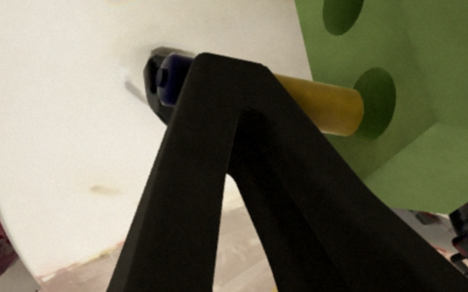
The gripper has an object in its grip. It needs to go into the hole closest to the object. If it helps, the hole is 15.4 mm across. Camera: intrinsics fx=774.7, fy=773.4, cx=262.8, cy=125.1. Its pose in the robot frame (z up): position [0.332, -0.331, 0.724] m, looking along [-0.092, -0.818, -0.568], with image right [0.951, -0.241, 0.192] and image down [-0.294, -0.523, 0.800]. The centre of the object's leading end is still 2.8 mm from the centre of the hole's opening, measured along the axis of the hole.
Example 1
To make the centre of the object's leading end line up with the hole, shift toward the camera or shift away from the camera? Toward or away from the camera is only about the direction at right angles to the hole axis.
Toward
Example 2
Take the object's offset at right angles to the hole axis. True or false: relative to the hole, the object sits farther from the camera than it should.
True
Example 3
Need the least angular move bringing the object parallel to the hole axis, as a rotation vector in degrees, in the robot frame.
[2, 2, -4]
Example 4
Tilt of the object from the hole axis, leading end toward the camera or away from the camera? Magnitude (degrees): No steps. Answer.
Toward, 4 degrees
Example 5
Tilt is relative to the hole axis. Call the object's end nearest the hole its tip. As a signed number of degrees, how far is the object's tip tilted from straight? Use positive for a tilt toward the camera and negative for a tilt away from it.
+4°
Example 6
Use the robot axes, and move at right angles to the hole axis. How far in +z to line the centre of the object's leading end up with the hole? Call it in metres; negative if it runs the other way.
-0.001
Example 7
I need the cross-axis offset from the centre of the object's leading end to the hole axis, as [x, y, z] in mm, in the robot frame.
[2.2, 2.2, -0.6]
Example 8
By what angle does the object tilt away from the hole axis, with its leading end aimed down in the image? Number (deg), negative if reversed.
-1
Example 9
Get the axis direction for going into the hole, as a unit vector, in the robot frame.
[0.72, -0.70, 0.00]
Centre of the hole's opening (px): [370, 104]
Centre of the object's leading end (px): [352, 113]
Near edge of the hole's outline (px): [394, 109]
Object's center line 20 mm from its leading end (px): [265, 97]
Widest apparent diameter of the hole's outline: 76 px
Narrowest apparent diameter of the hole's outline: 47 px
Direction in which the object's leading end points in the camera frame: [0.89, 0.15, 0.43]
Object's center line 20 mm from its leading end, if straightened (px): [269, 96]
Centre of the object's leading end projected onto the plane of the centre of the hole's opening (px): [363, 115]
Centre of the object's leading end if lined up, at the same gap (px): [360, 102]
